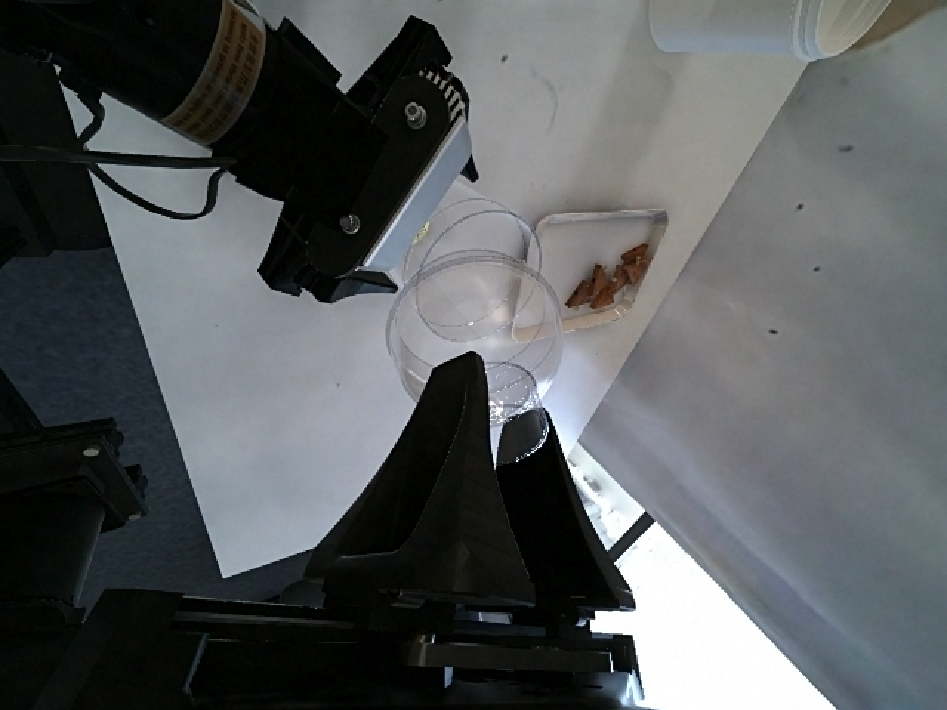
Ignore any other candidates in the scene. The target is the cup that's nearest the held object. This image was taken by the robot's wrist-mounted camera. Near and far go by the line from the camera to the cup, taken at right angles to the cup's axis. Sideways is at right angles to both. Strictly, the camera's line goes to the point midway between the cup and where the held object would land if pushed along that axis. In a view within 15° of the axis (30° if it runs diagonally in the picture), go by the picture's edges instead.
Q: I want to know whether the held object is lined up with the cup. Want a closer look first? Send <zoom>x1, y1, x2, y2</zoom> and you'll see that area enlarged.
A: <zoom>150, 130, 590, 570</zoom>
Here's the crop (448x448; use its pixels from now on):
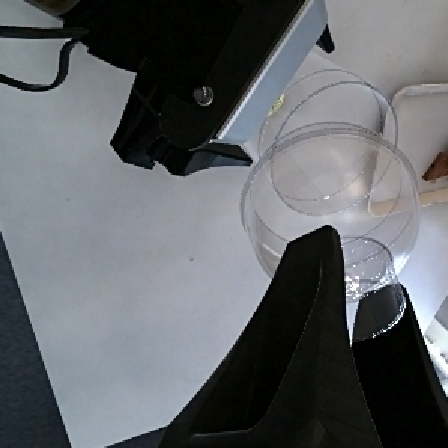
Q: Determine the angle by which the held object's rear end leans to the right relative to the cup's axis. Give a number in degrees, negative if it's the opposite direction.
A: -17
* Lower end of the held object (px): (327, 193)
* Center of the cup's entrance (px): (338, 156)
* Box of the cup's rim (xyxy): [273, 84, 396, 212]
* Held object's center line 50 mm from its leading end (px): (342, 265)
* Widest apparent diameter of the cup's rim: 142 px
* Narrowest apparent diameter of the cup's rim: 108 px
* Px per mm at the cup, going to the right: 1.7
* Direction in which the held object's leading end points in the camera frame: [-0.13, -0.67, 0.73]
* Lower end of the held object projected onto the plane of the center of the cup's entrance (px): (305, 168)
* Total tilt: 20 deg
